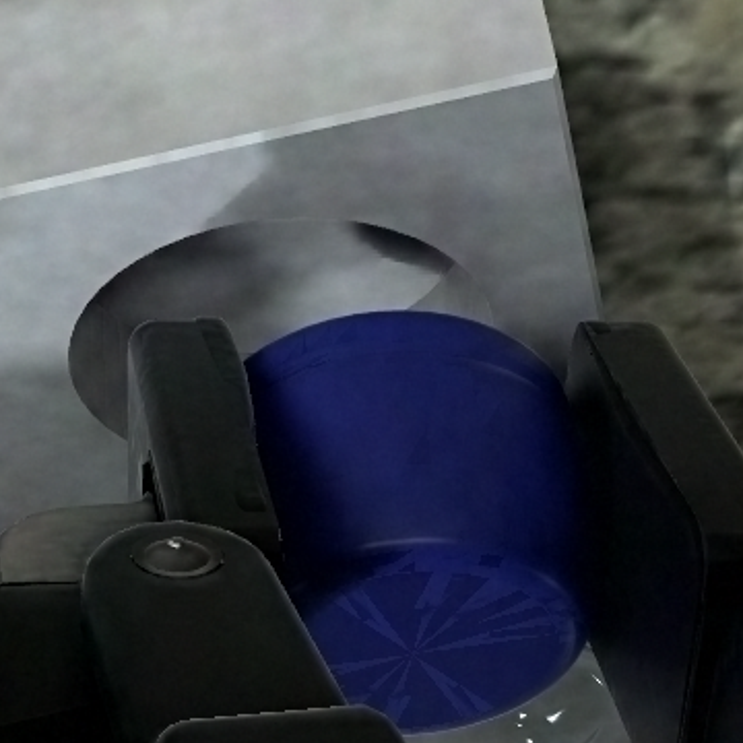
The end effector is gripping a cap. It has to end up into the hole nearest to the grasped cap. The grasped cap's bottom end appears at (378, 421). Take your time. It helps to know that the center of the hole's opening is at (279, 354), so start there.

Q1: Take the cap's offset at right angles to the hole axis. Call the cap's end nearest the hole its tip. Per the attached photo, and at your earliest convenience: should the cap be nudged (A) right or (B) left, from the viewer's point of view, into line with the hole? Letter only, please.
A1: B
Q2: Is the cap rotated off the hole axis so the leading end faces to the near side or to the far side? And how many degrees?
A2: 3.8 deg to the far side
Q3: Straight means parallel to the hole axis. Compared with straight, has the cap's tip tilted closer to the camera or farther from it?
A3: Farther from the camera.
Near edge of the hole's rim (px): (259, 219)
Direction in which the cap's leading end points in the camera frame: [-0.01, -0.72, 0.69]
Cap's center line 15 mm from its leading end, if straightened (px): (400, 580)
